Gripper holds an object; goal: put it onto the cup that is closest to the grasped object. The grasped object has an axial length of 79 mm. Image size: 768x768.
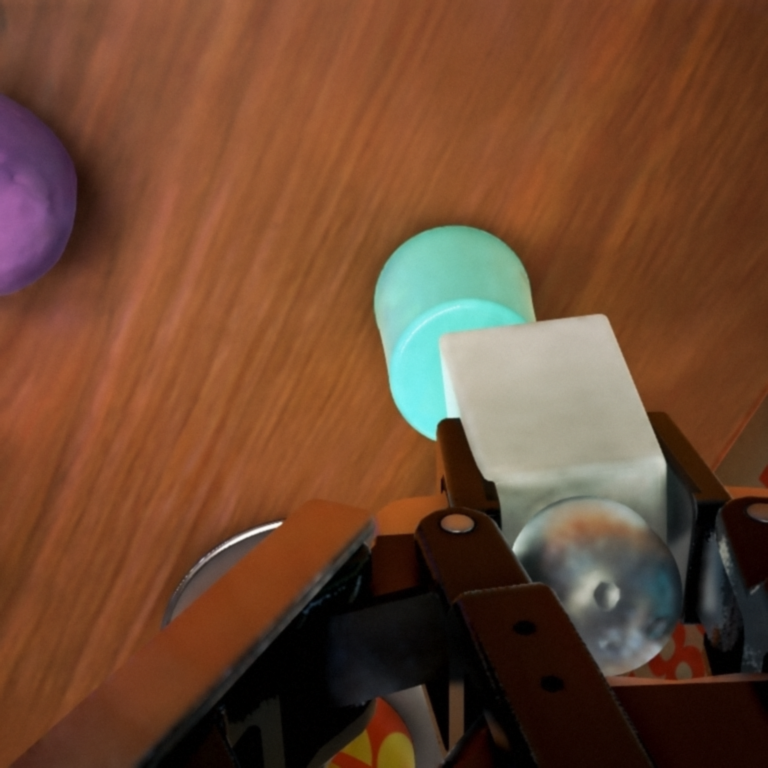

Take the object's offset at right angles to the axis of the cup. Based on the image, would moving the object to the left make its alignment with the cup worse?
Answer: No

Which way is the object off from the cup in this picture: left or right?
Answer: right

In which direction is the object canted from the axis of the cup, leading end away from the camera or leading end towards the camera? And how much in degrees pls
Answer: 4° towards

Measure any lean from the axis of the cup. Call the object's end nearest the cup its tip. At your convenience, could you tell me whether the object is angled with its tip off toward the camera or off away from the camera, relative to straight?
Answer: Toward

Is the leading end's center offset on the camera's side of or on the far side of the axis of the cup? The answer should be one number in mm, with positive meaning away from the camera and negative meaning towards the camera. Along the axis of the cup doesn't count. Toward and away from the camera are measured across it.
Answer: -1

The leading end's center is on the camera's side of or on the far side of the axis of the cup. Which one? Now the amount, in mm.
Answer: 1 mm to the camera's side

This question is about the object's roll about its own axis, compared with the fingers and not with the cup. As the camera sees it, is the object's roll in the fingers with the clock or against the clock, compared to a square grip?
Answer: against the clock

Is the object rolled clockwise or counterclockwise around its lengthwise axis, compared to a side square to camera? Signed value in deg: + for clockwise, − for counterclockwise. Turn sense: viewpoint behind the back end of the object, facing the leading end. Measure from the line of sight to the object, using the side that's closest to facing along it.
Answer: 13

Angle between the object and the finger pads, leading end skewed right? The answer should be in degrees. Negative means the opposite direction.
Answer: 0
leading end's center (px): (527, 397)
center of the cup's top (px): (468, 377)
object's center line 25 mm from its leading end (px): (546, 453)
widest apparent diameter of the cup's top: 156 px
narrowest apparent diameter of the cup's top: 144 px
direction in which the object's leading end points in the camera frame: [0.00, -0.41, 0.91]
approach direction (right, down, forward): [0.01, -0.36, 0.93]
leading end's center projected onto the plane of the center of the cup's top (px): (512, 358)
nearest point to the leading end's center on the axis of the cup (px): (478, 418)
